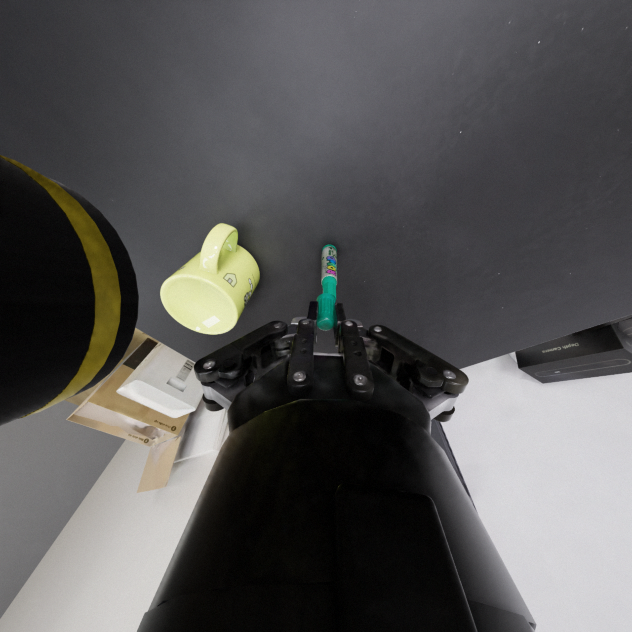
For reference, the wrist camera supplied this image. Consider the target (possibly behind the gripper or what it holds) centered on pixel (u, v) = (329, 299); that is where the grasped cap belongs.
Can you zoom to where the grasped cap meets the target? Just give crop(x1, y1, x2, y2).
crop(260, 260, 360, 360)
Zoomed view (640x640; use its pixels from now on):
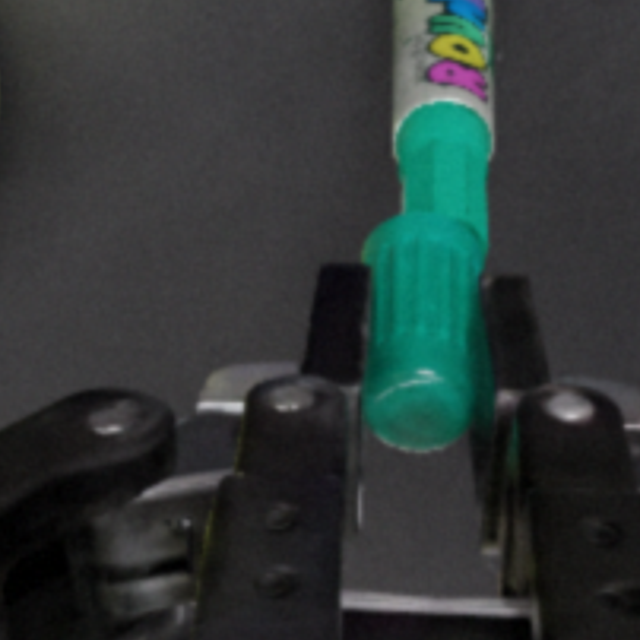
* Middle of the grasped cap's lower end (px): (420, 260)
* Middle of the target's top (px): (443, 254)
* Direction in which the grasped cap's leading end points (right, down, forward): [0.05, -0.66, 0.75]
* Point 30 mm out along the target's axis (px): (443, 389)

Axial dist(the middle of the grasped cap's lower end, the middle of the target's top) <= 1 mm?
Yes
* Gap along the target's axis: 0.8 mm
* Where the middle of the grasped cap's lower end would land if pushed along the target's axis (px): (420, 256)

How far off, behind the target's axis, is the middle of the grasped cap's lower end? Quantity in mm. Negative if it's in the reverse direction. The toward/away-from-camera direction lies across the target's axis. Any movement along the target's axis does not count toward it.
0.5

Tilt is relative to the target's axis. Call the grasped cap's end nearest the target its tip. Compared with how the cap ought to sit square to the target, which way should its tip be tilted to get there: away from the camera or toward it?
Away from the camera
